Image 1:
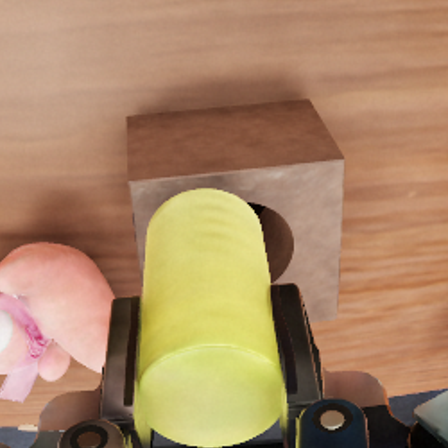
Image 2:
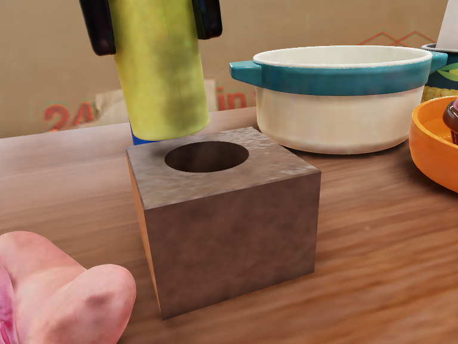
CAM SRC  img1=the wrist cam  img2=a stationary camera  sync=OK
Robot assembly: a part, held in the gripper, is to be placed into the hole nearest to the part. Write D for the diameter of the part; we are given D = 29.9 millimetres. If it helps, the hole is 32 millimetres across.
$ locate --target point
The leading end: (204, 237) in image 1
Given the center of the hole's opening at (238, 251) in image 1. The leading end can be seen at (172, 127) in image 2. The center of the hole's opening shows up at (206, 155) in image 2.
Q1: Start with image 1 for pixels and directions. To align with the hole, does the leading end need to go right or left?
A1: Right
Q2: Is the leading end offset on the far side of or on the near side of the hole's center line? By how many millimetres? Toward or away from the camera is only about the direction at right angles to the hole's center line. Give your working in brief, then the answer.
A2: Image 1: leading end at (204, 237), hole at (238, 251)
Image 2: leading end at (172, 127), hole at (206, 155)
Let g be the gap along the axis, d the offset away from image 1's camera, and s the offset to the right in image 1
s ≈ -8.0 mm
In image 1 it looks -5.7 mm out along the axis: 0.58 g + 0.81 d + 0.03 s = -5.7
In image 2 it looks 11.9 mm out along the axis: 0.93 g - 0.33 d + 0.15 s = 11.9
Solving: g = 9.3 mm, d = -13.4 mm
So: 13.4 mm to the near side
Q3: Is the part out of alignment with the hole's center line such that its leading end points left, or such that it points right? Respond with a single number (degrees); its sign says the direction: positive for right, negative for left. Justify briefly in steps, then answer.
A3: Leading end at (204, 237)
50 mm back along its center line: (211, 373)
If it were straight, that would be at (229, 370)
The difference has a component of 18.7 px left
At about 4.92 px/mm, that's 18.7 / 4.92 = 3.8 mm
Its tail end leans asin(3.8 / 50) = 4° that way, so its leading end points right
So: 4
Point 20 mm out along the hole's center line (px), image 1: (249, 295)
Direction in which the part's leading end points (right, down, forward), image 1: [0.00, -0.46, 0.89]
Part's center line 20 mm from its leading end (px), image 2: (161, 74)
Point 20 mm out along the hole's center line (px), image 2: (202, 102)
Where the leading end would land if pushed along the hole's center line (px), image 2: (174, 149)
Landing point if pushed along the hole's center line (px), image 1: (200, 218)
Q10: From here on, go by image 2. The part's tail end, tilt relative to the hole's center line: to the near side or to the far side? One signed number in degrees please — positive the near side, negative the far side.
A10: 1
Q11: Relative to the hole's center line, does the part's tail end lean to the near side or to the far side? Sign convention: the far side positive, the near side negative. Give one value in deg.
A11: -1
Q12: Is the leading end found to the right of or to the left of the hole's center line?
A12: Left
